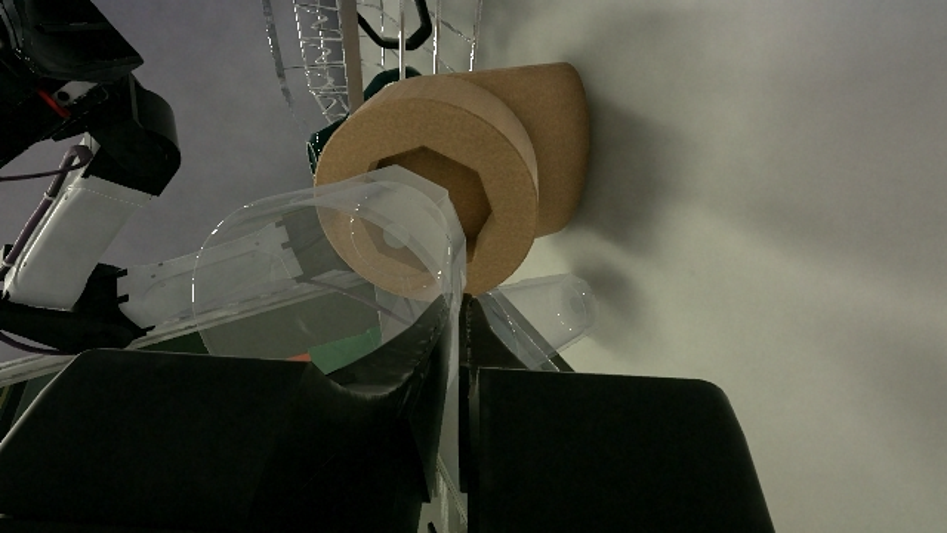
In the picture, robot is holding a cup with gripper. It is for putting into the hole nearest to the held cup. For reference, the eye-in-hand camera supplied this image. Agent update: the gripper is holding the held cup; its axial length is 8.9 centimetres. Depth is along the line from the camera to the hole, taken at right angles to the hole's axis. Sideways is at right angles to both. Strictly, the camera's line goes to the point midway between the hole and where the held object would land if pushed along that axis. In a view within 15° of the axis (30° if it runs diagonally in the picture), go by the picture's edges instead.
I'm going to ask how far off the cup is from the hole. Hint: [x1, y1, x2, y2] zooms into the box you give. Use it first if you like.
[190, 90, 610, 510]
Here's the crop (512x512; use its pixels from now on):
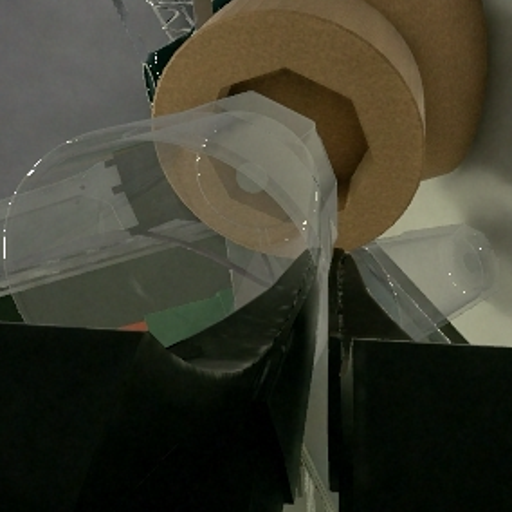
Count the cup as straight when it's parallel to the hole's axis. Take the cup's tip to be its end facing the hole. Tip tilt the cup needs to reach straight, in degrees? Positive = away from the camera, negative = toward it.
-10.0°
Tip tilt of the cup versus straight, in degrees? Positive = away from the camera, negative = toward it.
+10.0°
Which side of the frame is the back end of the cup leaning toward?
Left
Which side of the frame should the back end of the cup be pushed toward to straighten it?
Right
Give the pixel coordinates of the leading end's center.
[254, 174]
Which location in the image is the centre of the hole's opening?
[286, 152]
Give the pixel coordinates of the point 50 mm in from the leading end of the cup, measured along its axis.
[214, 228]
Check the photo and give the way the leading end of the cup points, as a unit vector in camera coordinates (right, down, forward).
[0.10, -0.41, 0.91]
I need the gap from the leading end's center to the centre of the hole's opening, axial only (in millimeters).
21.9 mm
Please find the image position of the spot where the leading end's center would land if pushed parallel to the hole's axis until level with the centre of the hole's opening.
[266, 148]
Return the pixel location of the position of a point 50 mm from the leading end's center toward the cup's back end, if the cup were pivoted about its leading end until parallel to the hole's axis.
[217, 253]
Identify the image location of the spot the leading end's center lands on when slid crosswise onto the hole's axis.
[276, 178]
